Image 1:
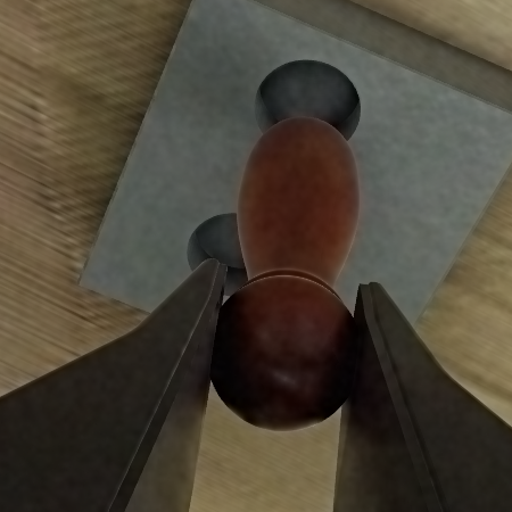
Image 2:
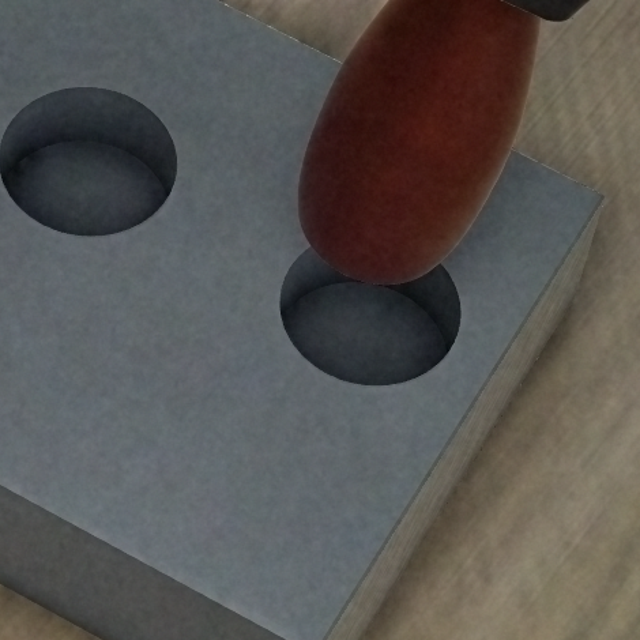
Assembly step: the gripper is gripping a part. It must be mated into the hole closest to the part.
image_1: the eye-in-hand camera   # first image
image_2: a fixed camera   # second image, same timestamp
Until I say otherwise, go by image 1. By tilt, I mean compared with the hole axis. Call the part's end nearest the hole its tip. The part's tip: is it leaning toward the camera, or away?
away

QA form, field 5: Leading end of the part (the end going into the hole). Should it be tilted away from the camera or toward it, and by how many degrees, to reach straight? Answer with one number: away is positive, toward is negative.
-7°

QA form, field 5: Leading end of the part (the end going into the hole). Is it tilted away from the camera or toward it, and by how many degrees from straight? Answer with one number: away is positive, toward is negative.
7°

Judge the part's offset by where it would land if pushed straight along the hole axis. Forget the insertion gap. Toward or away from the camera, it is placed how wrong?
Too far away from the camera
